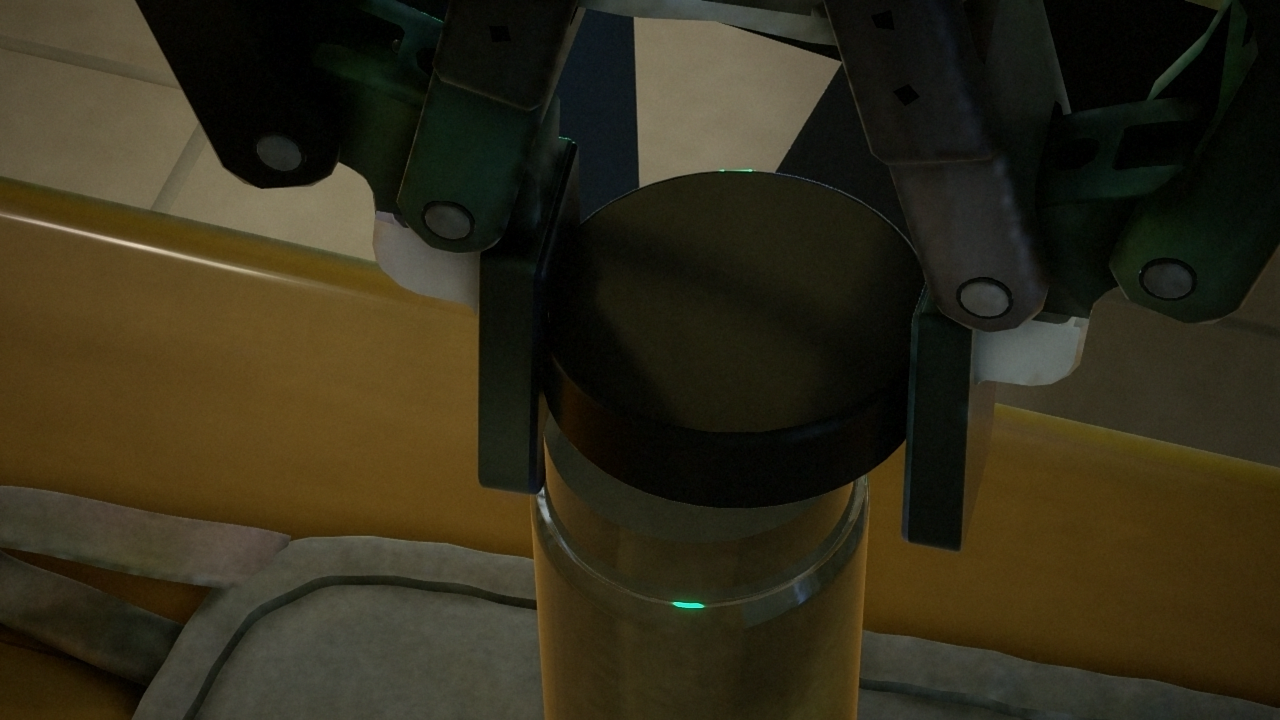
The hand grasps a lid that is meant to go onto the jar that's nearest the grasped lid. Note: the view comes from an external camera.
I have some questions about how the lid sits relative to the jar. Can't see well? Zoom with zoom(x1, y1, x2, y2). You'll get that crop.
zoom(350, 20, 1050, 720)
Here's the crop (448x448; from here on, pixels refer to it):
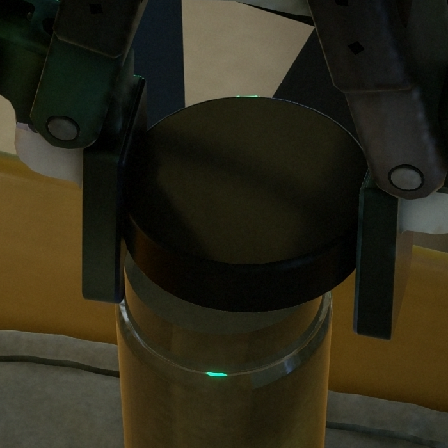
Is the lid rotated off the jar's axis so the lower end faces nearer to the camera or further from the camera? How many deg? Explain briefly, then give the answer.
If it were straight, the lid would be seen about 39° from end-on
It's seen about 45° from end-on
Its top leans 45 - 39 = 6° further from the camera, so its lower end points nearer to the camera
Answer: 6° nearer
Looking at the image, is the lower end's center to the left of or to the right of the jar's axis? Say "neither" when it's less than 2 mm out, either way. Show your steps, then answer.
Lower end at (247, 222), jar at (223, 253)
Gap along the axis ≈ 7.9 mm
Pushed straight on, it lands at (246, 250)
Its miss has a component of 22.9 px to the right
Scale that way ≈ 5.66 px/mm
Offset = 22.9 / 5.66 = 4.0 mm
Answer: Right
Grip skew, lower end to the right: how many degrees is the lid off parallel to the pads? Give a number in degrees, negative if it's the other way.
0
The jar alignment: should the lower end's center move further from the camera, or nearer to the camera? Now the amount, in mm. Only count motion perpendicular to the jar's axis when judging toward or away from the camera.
0.5 mm nearer
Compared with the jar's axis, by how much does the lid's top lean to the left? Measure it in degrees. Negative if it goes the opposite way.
0
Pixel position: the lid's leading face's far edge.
(247, 138)
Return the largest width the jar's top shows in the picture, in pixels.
201
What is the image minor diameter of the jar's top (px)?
157
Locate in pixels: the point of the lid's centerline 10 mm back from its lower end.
(247, 181)
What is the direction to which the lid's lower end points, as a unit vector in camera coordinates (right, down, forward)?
[0.02, 0.71, 0.70]
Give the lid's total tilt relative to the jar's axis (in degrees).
6
